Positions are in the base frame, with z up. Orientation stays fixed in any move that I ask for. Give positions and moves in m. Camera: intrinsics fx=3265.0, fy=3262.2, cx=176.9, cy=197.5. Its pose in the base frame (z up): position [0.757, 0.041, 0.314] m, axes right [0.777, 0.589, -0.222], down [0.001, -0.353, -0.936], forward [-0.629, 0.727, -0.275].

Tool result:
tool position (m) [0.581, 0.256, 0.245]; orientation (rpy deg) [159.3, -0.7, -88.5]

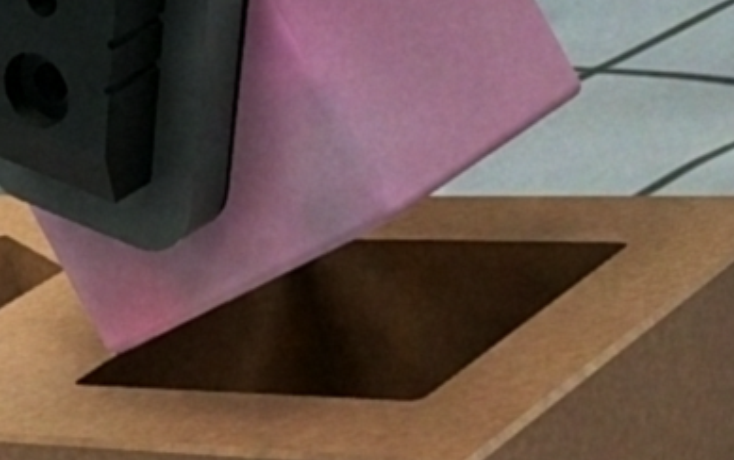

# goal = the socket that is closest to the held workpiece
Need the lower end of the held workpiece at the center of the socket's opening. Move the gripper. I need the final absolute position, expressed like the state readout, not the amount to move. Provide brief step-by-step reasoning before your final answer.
Now at [0.581, 0.256, 0.245]
Move by [-0.002, 0.000, -0.008]
x: 0.581 - 0.002 = 0.579
y: 0.256 + 0.000 = 0.256
z: 0.245 - 0.008 = 0.237
Answer: [0.579, 0.256, 0.237]
